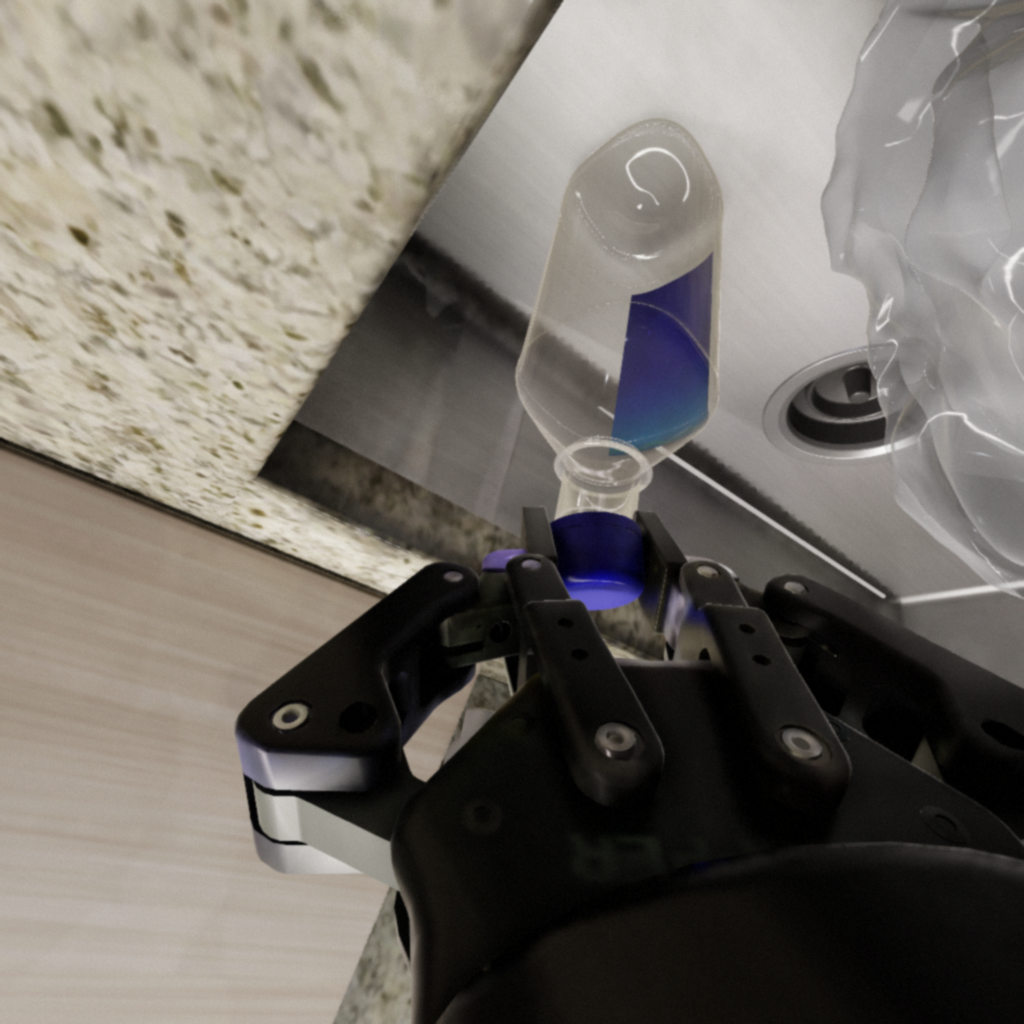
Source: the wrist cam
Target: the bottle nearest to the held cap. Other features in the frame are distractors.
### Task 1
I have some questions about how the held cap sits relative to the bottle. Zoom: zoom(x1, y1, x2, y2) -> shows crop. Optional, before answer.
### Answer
zoom(490, 470, 650, 630)
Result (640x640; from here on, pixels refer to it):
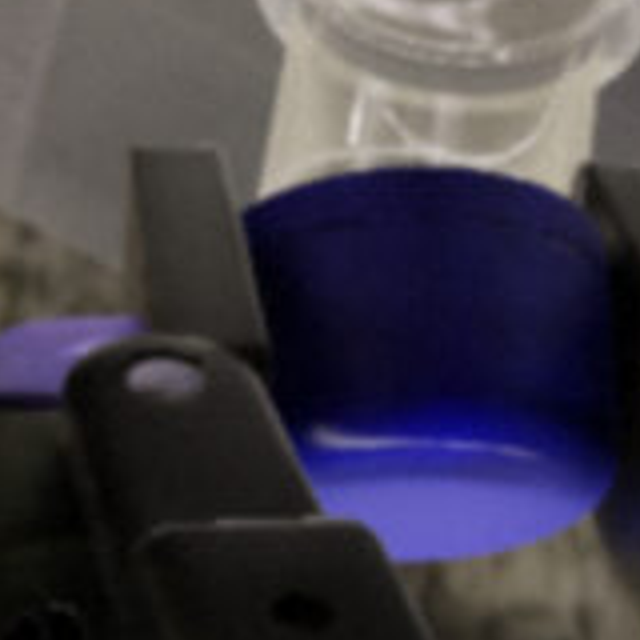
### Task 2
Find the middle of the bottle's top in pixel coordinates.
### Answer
[416, 225]
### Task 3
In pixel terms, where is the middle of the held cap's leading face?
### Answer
[402, 259]
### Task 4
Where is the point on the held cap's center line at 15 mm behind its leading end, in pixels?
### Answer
[414, 444]
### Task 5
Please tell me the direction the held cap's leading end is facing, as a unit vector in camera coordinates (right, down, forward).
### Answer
[0.01, -0.87, 0.49]
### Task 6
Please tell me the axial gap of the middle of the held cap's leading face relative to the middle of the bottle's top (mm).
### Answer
4.9 mm
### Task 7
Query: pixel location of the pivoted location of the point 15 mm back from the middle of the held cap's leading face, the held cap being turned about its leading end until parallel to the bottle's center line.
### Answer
[375, 440]
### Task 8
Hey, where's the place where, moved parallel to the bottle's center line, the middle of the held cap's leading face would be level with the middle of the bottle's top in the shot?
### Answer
[410, 203]
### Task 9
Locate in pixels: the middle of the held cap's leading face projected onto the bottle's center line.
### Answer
[408, 280]
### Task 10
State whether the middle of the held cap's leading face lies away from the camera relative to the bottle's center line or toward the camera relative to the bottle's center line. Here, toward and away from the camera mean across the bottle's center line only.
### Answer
toward
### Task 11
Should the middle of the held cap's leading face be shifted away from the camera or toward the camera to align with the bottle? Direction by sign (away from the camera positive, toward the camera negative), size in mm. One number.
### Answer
3.3
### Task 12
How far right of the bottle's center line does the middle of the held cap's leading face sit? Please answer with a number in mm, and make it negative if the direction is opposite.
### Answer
-0.7
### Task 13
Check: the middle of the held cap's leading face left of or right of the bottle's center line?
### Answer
left
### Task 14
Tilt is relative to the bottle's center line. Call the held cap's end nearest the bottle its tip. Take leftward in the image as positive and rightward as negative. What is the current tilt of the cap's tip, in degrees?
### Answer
11°
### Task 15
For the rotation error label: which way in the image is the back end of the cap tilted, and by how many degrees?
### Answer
Right, 11°
